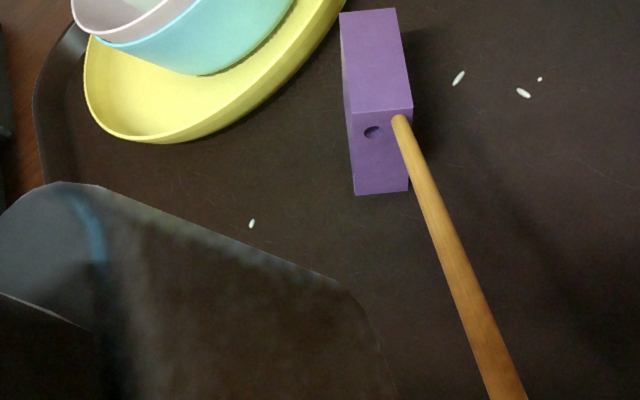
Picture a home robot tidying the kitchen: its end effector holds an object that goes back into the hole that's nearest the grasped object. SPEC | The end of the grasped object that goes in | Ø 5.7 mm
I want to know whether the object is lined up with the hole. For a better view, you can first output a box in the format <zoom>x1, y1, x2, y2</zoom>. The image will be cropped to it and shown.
<zoom>330, 70, 470, 210</zoom>
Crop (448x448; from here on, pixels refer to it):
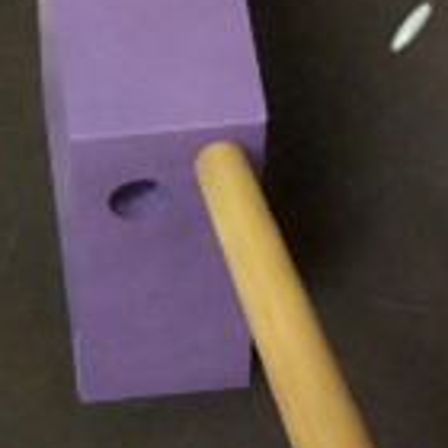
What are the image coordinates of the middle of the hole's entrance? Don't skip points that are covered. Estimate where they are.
(140,200)
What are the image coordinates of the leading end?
(218,158)
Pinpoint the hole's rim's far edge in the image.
(144,219)
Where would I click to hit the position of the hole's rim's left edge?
(108,205)
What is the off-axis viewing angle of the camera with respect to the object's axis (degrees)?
37°
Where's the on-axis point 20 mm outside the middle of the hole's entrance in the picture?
(164,361)
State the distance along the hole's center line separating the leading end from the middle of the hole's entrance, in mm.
1.2 mm
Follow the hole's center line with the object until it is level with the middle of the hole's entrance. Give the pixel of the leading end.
(216,148)
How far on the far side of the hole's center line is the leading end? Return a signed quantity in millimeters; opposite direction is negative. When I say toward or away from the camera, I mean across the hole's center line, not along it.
-6.1
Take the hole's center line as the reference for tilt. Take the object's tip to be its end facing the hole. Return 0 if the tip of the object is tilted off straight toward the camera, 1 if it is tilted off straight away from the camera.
1
